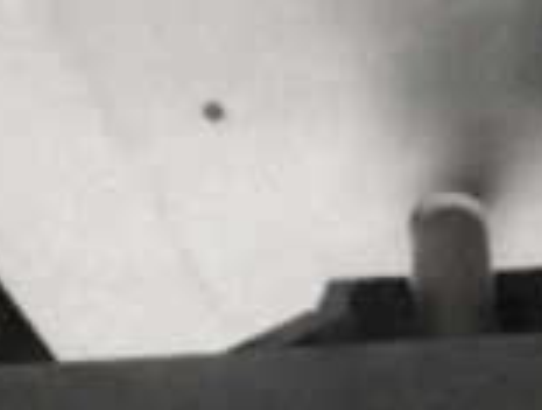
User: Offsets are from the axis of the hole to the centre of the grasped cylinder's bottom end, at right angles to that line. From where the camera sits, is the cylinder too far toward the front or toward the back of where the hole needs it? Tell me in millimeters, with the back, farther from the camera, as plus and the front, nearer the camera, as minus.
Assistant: -1.6 mm
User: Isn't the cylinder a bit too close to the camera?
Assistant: Yes
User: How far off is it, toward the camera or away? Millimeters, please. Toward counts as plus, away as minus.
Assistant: +1.6 mm
